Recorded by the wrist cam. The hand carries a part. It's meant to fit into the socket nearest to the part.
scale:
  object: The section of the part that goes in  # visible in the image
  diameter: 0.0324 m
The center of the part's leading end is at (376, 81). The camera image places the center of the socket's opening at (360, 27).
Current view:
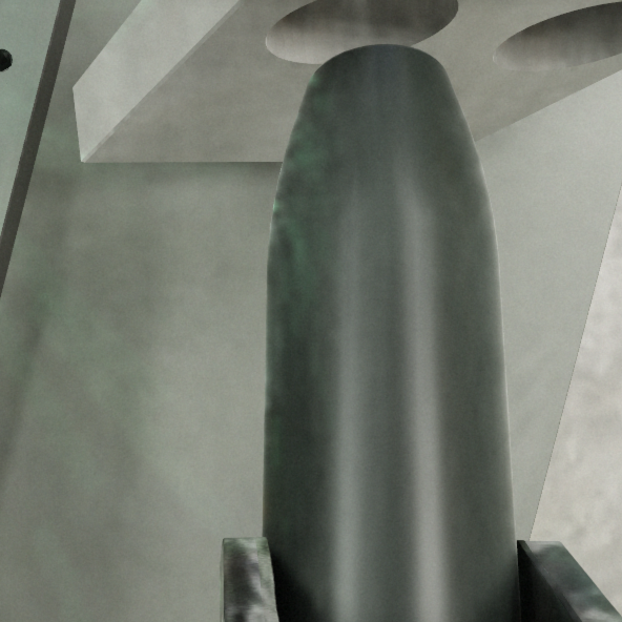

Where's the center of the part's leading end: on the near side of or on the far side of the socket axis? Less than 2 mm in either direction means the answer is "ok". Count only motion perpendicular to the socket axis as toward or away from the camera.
near side

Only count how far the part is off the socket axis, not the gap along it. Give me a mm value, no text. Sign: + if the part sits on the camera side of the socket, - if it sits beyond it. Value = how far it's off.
5

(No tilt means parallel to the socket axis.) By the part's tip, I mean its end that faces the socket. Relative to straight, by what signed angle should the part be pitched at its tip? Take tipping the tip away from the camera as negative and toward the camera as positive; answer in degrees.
+16°

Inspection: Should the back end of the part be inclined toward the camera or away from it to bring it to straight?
The back end should be inclined 16° away from the camera.

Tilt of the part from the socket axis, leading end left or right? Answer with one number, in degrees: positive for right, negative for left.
5
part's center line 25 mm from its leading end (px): (379, 205)
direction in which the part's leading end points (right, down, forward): [0.04, -0.95, 0.30]
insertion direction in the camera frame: [-0.11, -0.99, 0.05]
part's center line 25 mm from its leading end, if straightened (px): (393, 216)
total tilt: 17°
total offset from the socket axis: 5 mm
